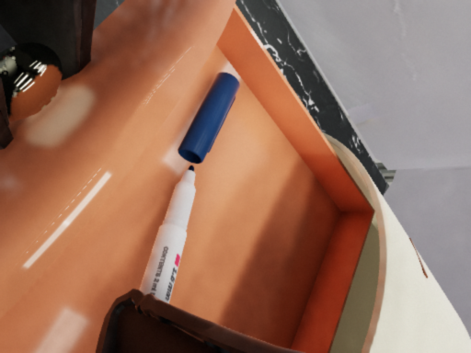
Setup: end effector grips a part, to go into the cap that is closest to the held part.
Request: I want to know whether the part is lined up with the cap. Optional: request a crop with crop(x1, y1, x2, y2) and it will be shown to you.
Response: crop(130, 130, 230, 230)
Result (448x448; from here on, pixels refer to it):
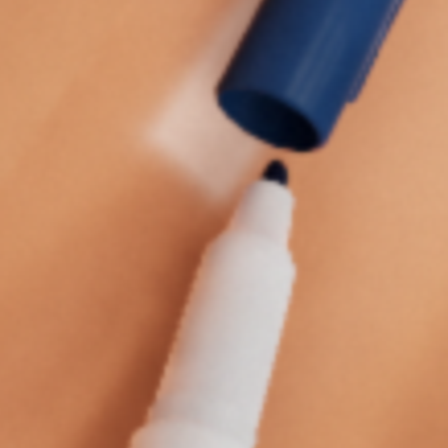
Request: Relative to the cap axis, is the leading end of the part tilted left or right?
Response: left
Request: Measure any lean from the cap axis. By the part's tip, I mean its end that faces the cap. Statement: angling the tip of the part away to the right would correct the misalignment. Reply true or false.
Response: true
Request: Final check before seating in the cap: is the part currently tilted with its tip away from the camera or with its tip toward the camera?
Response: It is tilted with its tip 21.1° away from the camera.
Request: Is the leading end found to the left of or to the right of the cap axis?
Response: right
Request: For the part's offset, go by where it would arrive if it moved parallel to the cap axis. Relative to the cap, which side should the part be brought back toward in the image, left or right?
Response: Left
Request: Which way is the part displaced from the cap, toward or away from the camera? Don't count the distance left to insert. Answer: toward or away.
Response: away
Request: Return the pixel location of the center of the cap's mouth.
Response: (269, 120)
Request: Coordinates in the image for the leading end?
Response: (279, 162)
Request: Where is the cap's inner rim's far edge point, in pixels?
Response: (259, 139)
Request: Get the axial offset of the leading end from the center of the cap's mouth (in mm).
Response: 2.6
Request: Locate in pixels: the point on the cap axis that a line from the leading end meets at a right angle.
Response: (257, 143)
